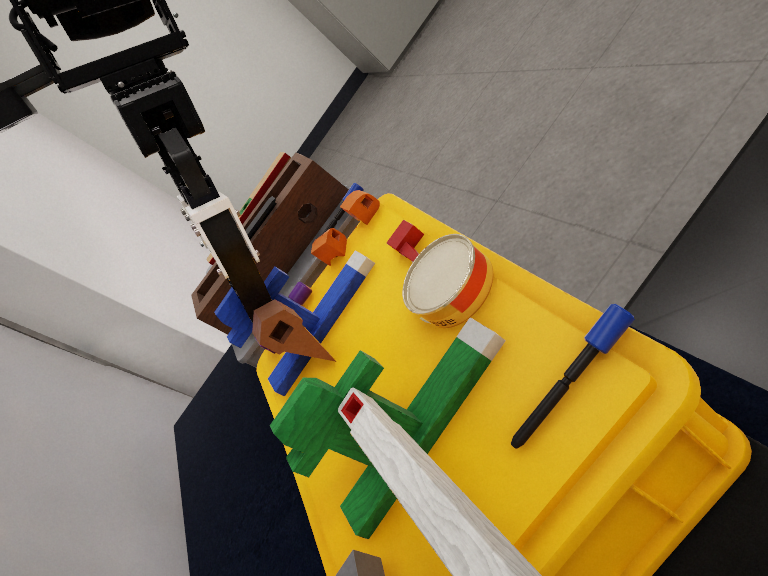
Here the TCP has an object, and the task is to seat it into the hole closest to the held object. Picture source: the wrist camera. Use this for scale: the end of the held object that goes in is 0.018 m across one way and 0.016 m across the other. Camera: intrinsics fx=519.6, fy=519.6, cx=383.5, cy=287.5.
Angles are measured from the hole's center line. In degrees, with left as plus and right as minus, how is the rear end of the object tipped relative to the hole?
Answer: +4°

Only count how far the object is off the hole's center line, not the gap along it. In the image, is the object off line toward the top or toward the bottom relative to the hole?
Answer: Toward the top

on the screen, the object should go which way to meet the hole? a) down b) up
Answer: a

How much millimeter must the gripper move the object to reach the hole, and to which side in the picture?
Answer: 1.9 mm to the left

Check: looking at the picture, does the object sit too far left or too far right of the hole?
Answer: Too far right

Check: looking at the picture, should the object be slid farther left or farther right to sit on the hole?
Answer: Farther left

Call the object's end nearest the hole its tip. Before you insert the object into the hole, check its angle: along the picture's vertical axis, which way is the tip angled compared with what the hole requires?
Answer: Down

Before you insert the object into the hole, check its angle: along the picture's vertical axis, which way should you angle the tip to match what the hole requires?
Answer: Up

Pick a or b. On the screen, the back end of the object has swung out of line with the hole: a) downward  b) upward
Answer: b
